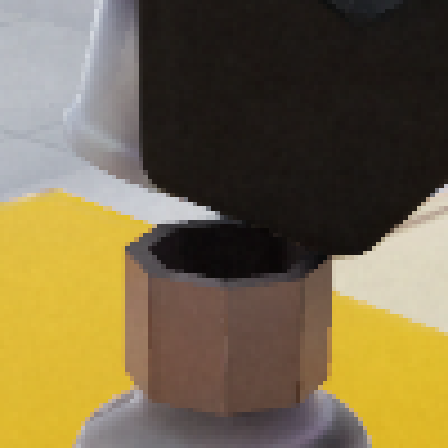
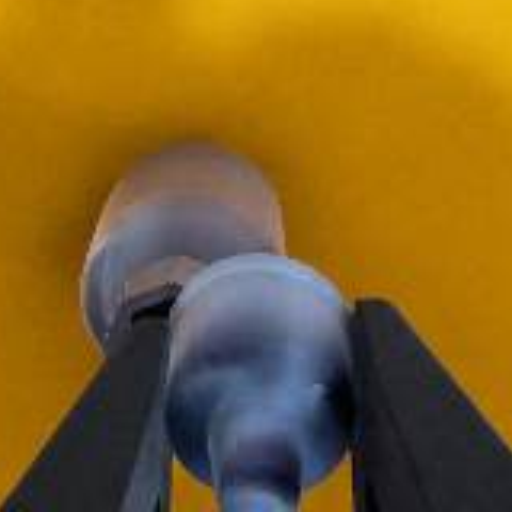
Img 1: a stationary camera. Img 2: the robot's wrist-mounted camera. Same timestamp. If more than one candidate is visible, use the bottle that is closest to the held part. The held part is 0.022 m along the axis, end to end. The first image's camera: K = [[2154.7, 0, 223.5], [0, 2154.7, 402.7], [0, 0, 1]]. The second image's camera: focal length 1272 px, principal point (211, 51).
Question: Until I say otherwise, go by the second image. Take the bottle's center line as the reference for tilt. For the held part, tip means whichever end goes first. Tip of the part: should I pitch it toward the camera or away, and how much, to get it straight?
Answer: Away, 11.7°

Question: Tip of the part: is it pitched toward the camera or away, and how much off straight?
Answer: Toward, 11.7°

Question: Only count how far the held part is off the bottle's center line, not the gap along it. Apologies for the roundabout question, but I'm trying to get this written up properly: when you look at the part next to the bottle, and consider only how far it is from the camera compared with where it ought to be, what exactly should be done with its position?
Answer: Move it farther from the camera

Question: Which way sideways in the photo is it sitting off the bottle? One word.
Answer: right

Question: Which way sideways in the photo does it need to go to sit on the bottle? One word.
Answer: left
